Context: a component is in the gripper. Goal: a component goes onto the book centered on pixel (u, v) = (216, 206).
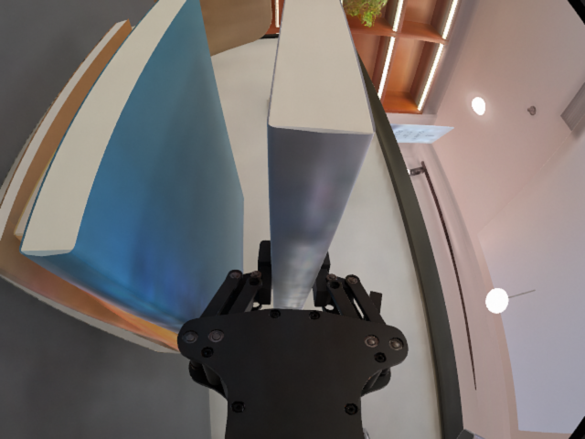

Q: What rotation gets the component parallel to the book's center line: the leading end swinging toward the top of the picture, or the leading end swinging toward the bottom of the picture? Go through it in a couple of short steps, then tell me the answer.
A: Leading end at [279, 161]
20 mm back along its center line: [309, 162]
If it were straight, that would be at [309, 159]
The difference has a component of 3.4 px toward the bottom of the picture
At about 1.49 px/mm, that's 3.4 / 1.49 = 2.3 mm
Its back end leans asin(2.3 / 20) = 7° that way, so its leading end points toward the top of the picture
Final answer: Down
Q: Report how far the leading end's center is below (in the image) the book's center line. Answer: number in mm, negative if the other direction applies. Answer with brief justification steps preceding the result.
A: Leading end at [279, 161], book at [216, 206]
Gap along the axis ≈ 43.2 mm
Pushed straight on, it lands at [215, 166]
Its miss has a component of 40.0 px toward the top of the picture
Scale that way ≈ 1.51 px/mm
Offset = 40.0 / 1.51 = 26.5 mm
Final answer: -26.5
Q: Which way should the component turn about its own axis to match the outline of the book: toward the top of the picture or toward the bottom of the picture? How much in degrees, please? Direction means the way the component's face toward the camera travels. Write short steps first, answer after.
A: Across its leading end, its midline runs from [272, 288] to [285, 85]
Matched to the book, that would run from [272, 287] to [285, 87]
So it's rolled about 1° toward the bottom of the picture
Final answer: Up, 1 degree
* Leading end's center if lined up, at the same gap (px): [282, 201]
